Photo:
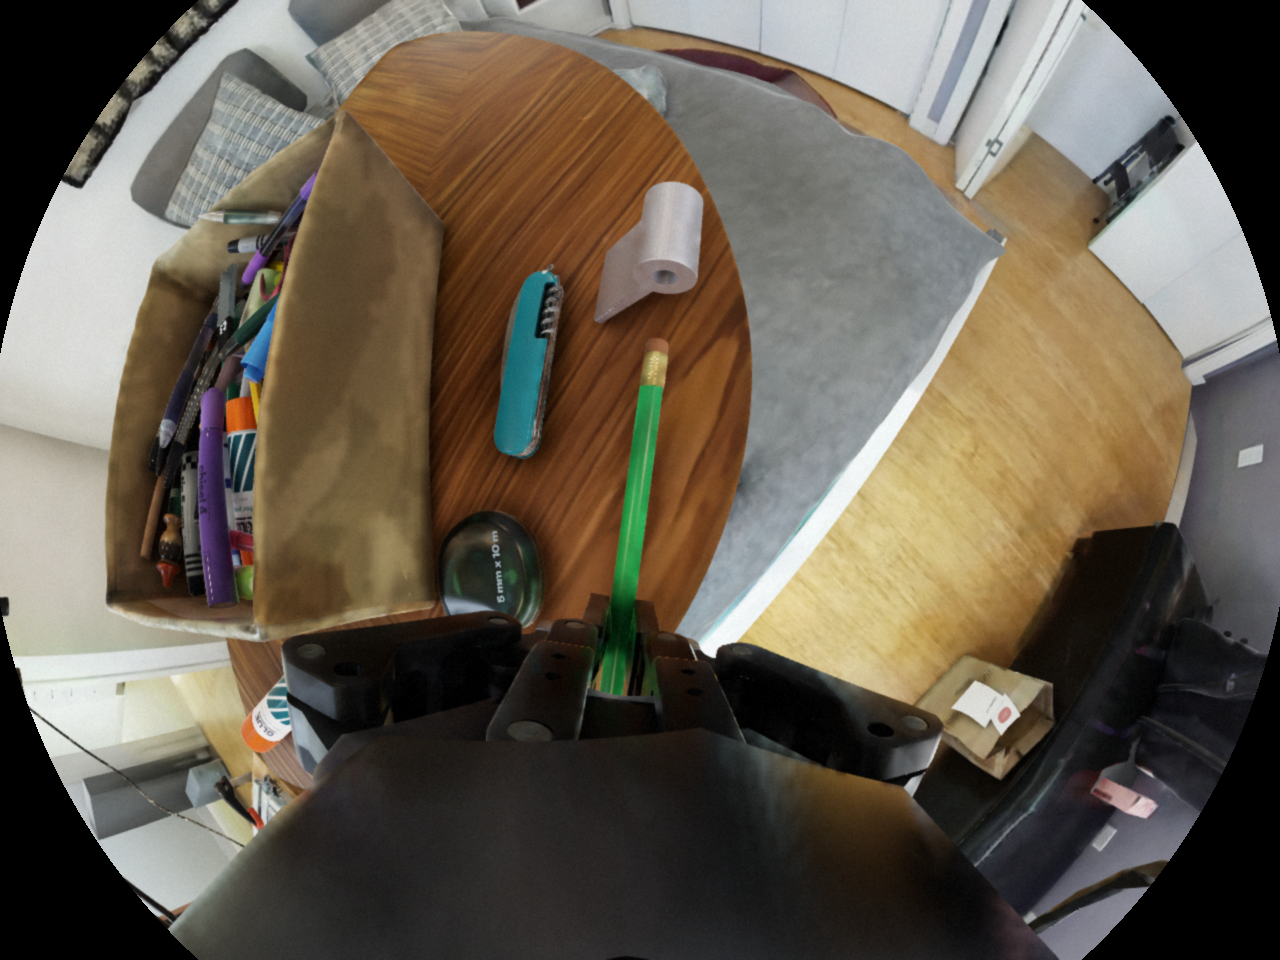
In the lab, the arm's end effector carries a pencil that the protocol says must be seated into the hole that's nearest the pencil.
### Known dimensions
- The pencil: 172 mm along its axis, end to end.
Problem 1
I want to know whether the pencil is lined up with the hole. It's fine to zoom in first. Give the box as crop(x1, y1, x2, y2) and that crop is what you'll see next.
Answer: crop(530, 240, 750, 460)
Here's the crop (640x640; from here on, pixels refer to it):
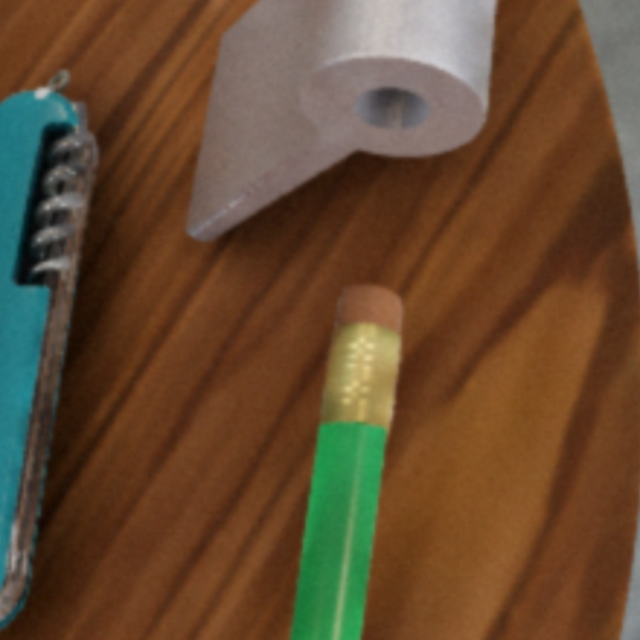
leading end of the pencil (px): [372, 293]
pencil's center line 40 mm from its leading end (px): [333, 594]
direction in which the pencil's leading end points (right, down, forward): [0.13, -0.99, 0.11]
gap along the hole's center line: 27 mm
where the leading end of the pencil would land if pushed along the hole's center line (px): [392, 123]
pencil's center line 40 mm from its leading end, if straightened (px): [335, 594]
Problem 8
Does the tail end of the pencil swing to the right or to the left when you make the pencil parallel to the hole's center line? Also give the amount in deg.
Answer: 0°
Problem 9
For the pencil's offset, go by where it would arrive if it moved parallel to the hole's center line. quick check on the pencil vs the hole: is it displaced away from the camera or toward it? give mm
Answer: away from the camera, 4 mm
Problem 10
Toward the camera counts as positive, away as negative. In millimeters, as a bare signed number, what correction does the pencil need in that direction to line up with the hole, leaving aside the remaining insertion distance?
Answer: 4
